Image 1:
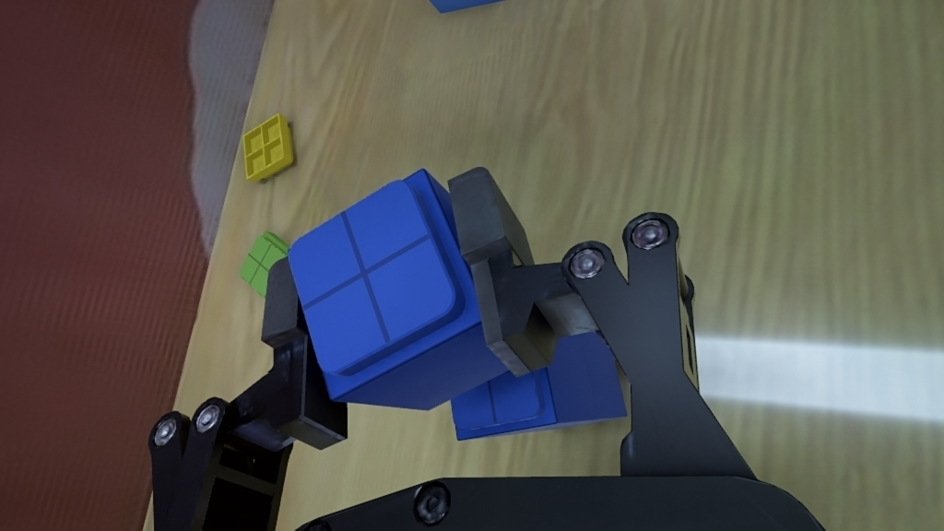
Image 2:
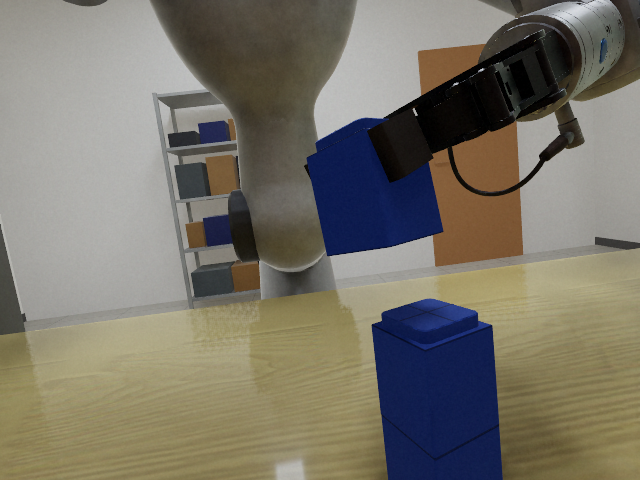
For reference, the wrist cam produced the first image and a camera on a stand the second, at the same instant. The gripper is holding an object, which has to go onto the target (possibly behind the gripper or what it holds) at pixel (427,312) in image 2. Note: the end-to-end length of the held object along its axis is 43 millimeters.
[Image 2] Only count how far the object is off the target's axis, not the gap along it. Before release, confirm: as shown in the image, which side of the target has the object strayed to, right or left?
Left
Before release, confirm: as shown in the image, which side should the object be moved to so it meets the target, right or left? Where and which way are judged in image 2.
Right
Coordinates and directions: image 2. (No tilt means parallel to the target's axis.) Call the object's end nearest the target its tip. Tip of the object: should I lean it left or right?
Left.
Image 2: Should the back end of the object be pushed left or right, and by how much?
Right, 7°
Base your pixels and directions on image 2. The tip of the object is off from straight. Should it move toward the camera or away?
away
